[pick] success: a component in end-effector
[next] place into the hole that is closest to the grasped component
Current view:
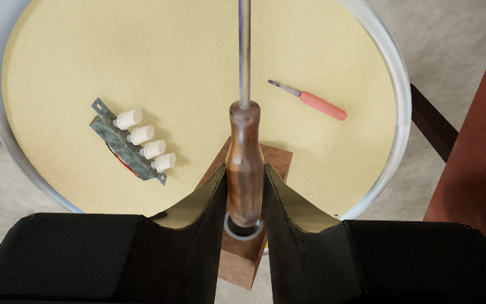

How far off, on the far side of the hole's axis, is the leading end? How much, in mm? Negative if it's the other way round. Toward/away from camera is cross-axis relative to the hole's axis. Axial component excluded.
2.2
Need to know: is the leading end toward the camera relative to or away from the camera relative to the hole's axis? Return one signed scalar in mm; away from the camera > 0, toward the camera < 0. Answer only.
2.2
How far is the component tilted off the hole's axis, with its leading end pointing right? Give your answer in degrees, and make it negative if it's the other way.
3
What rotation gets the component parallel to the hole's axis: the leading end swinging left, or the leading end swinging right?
Left
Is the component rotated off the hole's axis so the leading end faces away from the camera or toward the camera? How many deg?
0°
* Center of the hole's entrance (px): [243, 222]
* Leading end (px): [245, 216]
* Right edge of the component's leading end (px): [258, 217]
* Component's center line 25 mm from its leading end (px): [245, 192]
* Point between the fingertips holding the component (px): [245, 161]
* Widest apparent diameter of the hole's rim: 32 px
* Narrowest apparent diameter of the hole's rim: 28 px
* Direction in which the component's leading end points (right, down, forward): [0.01, 0.75, 0.67]
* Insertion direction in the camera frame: [-0.05, 0.74, 0.67]
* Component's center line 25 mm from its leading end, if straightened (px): [247, 192]
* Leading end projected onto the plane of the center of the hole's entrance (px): [244, 219]
